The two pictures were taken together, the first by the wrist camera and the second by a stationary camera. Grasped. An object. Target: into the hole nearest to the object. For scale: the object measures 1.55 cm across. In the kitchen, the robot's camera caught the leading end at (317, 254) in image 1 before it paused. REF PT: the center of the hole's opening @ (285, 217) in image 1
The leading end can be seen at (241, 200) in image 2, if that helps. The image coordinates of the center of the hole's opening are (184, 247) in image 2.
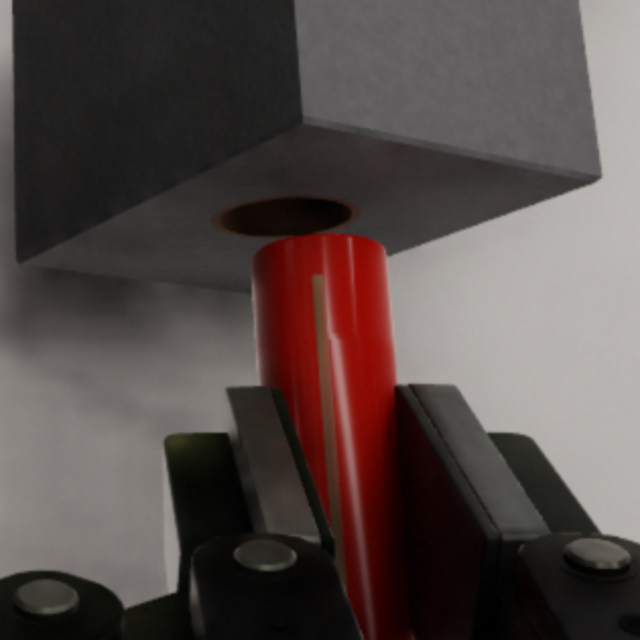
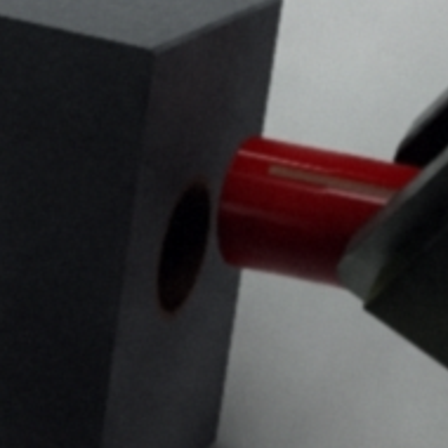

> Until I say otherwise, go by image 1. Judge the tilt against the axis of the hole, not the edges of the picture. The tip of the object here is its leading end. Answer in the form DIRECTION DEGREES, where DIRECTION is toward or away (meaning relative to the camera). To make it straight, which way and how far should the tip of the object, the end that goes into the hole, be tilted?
toward 4
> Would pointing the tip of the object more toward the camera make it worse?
No
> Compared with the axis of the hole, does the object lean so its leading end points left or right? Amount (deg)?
0°
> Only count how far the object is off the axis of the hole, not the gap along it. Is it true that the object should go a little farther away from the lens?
Yes
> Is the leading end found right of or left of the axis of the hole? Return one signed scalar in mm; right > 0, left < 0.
3.5
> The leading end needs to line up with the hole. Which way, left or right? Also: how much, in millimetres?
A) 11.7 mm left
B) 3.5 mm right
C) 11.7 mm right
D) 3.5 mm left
D
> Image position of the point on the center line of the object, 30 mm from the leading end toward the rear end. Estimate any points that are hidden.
(337, 515)
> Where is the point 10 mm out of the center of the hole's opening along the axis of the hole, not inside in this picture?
(290, 297)
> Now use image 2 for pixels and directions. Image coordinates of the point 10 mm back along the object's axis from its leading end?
(321, 216)
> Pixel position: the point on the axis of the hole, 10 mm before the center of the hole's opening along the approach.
(262, 266)
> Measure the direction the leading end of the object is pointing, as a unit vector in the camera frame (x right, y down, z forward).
[-0.90, -0.18, 0.39]
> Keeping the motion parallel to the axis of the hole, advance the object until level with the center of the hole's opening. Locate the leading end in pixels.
(187, 187)
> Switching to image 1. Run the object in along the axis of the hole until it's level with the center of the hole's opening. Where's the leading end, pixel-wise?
(313, 197)
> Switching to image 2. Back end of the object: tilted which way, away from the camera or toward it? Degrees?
Toward the camera, 3°
